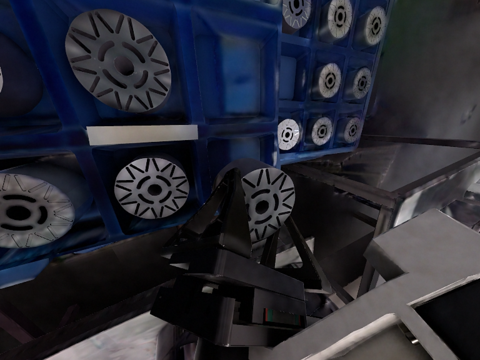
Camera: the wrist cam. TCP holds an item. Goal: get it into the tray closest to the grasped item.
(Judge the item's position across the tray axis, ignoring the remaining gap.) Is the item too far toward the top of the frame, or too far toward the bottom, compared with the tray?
Too far toward the bottom
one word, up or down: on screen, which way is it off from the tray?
down
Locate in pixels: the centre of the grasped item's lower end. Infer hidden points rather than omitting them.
(243, 190)
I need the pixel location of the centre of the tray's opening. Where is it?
(244, 172)
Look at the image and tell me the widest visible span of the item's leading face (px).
66 px
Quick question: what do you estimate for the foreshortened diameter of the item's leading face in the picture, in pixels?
55 px
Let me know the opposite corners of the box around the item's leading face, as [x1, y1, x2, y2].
[211, 157, 271, 218]
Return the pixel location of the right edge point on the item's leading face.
(271, 185)
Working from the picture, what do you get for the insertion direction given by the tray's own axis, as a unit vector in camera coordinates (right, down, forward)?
[-0.39, -0.31, 0.87]
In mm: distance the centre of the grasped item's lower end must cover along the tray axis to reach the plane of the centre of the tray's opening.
Hard to tell from this far: probably 31 to 54 mm. A closer look would settle it.
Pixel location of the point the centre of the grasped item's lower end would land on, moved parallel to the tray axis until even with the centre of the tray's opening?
(229, 177)
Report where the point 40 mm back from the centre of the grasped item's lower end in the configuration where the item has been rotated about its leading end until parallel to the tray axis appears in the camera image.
(261, 206)
